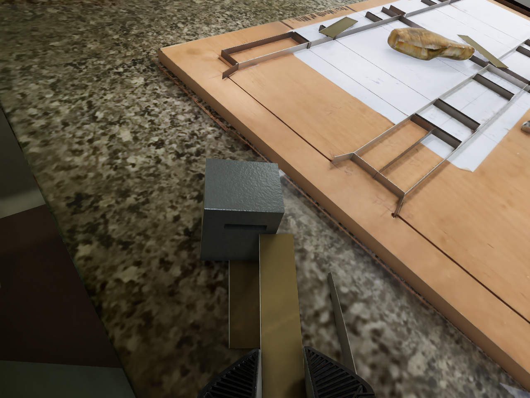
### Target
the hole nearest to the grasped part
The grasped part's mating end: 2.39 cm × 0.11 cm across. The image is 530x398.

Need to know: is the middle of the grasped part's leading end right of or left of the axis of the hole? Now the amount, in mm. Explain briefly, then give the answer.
Leading end at [275, 234], hole at [245, 227]
Gap along the axis ≈ 1.9 mm
Pushed straight in, it lands at [275, 231]
Its miss has a component of 29.5 px right
Scale that way ≈ 1.44 px/mm
Offset = 29.5 / 1.44 = 20.5 mm
Answer: Right, 20.5 mm
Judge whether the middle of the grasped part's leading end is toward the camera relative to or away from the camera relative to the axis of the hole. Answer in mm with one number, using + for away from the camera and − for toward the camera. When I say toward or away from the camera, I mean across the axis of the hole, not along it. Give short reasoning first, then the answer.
Leading end at [275, 234], hole at [245, 227]
Gap along the axis ≈ 1.9 mm
Pushed straight in, it lands at [275, 231]
Its miss has a component of 7.4 px away from the camera
Scale that way ≈ 0.78 px/mm
Offset = 7.4 / 0.78 = 9.5 mm
Answer: 9.5
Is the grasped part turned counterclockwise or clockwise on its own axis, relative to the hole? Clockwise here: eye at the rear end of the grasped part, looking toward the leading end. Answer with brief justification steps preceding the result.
Across its leading end, its midline runs from [259, 234] to [292, 234]
Matched to the hole, that would run from [259, 232] to [291, 235]
So it's rolled about 11° counterclockwise
Answer: Counterclockwise
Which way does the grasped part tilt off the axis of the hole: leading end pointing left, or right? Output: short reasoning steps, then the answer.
Leading end at [275, 234]
50 mm back along its center line: [279, 304]
If it were straight, that would be at [284, 303]
The difference has a component of 5.1 px left
At about 1.63 px/mm, that's 5.1 / 1.63 = 3.1 mm
Its rear end leans asin(3.1 / 50) = 4° that way, so its leading end points right
Answer: Right
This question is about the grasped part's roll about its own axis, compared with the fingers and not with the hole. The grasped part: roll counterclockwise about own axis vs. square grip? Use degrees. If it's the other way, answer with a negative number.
-3
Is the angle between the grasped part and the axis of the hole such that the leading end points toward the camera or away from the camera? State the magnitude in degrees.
0 deg
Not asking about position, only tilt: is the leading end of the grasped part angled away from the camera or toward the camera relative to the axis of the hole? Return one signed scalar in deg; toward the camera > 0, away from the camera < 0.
0
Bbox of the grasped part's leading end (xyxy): [259, 233, 292, 234]
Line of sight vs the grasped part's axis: 59 deg
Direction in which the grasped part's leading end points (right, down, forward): [-0.02, -0.79, 0.61]
